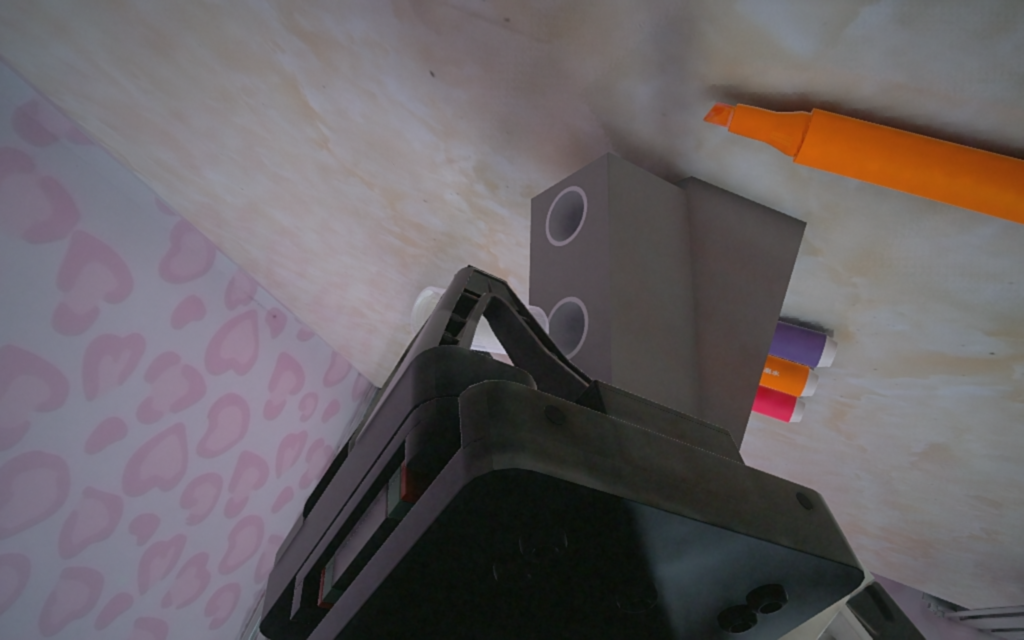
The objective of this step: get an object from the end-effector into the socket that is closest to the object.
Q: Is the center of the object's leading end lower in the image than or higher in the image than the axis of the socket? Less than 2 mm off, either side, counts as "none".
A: Lower

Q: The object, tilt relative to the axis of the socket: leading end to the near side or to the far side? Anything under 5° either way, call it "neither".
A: neither

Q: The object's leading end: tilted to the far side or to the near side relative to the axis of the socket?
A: Far side

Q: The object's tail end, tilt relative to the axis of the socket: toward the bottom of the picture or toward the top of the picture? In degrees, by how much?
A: Down, 4°

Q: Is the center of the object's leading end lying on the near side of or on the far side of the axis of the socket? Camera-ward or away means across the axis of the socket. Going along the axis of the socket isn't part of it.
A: Near side

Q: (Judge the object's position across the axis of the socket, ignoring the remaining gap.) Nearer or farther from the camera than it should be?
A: nearer

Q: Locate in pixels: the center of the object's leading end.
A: (531, 332)

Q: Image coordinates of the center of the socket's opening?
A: (565, 328)

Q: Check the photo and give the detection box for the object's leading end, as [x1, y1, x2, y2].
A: [515, 306, 549, 357]

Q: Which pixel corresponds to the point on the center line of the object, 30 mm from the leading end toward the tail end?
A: (446, 318)

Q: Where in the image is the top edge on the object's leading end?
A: (537, 306)

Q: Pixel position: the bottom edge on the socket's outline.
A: (557, 356)

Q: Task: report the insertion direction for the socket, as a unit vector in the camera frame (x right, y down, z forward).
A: [0.80, 0.22, 0.56]

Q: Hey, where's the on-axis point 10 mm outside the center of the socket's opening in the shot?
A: (540, 321)

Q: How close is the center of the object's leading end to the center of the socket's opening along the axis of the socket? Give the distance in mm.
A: 13.8 mm

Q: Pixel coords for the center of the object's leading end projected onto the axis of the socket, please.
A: (530, 318)

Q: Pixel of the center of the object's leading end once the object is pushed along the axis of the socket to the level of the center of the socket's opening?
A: (567, 341)
